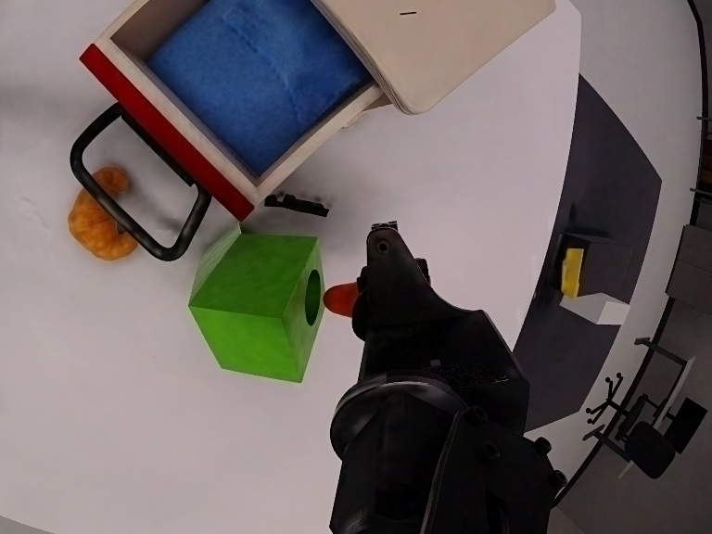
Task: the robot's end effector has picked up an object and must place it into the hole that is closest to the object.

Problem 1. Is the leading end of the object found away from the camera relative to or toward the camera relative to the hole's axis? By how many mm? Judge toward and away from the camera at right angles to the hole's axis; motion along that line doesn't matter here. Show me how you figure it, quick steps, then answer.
Leading end at [323, 298], hole at [313, 297]
Gap along the axis ≈ 4.4 mm
Pushed straight in, it lands at [315, 297]
Its miss has a component of 2.5 px away from the camera
Scale that way ≈ 0.47 px/mm
Offset = 2.5 / 0.47 = 5.3 mm
=> away, 5.3 mm
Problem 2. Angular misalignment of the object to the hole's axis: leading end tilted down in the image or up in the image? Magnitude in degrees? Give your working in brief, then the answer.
Leading end at [323, 298]
10 mm back along its center line: [340, 299]
If it were straight, that would be at [340, 300]
The difference has a component of 0.2 px up in the image
At about 1.79 px/mm, that's 0.2 / 1.79 = 0.1 mm
Its back end leans asin(0.1 / 10) = 1° that way, so its leading end points down in the image
=> down, 1 degree
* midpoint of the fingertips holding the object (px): [397, 299]
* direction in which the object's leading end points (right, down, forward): [-0.99, -0.06, 0.12]
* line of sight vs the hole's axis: 74 degrees
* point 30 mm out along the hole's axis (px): [367, 302]
